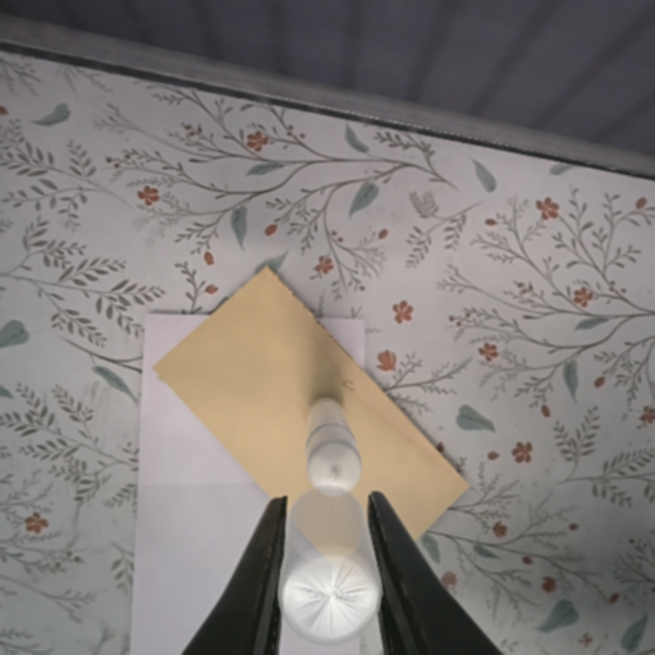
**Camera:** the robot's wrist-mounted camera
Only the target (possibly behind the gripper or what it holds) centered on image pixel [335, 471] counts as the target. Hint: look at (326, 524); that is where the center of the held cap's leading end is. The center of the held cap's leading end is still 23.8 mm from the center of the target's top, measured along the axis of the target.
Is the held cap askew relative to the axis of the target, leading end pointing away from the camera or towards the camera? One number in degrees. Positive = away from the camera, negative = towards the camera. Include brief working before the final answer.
If it were straight, the held cap would be seen about 31° from end-on
It's seen about 34° from end-on
Its back end leans 34 - 31 = 3° away from the camera, so its leading end points towards the camera
Answer: -3

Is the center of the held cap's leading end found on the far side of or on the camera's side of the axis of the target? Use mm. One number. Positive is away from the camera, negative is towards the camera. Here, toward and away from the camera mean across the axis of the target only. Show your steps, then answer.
Leading end at (326, 524), target at (335, 471)
Gap along the axis ≈ 23.8 mm
Pushed straight on, it lands at (323, 488)
Its miss has a component of 15.4 px away from the camera
Scale that way ≈ 2.52 px/mm
Offset = 15.4 / 2.52 = 6.1 mm
Answer: 6.1

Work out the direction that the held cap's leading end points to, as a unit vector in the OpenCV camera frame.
[-0.04, -0.01, 1.00]

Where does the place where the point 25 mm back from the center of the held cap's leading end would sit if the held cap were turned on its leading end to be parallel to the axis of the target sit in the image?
(331, 589)
